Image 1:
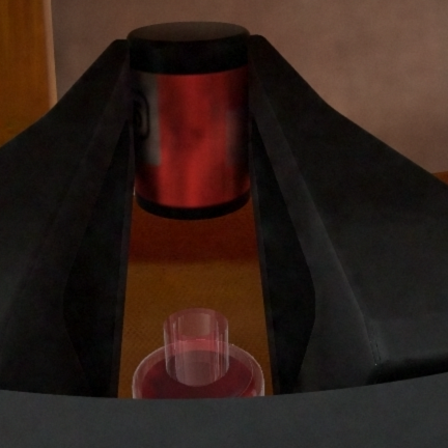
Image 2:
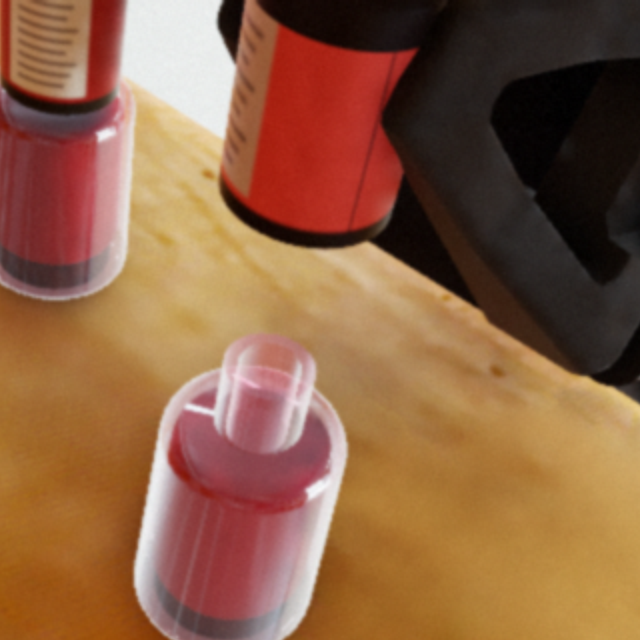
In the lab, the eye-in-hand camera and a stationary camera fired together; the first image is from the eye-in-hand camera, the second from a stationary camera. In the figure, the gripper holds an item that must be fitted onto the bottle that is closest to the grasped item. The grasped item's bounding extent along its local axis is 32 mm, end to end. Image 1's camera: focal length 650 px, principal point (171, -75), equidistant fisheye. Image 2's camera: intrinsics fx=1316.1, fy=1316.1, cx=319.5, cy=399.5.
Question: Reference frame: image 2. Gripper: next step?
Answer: It's lined up and straight, so push it straight on.
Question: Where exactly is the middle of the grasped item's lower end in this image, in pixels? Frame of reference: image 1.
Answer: (192, 194)
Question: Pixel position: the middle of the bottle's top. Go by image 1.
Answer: (195, 324)
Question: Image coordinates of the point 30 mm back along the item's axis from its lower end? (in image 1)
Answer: (188, 40)
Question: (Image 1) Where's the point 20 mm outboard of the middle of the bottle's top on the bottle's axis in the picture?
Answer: (192, 241)
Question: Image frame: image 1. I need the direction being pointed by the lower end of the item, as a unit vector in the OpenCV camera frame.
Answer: [0.03, 1.00, 0.01]
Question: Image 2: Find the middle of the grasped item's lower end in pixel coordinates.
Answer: (305, 192)
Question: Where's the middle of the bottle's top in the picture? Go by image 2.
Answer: (270, 365)
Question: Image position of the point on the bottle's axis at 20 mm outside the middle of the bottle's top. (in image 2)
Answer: (294, 257)
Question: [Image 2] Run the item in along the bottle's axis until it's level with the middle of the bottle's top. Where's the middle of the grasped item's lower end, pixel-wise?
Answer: (268, 363)
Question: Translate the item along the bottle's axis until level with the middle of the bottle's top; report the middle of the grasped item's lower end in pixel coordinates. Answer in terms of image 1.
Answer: (198, 324)
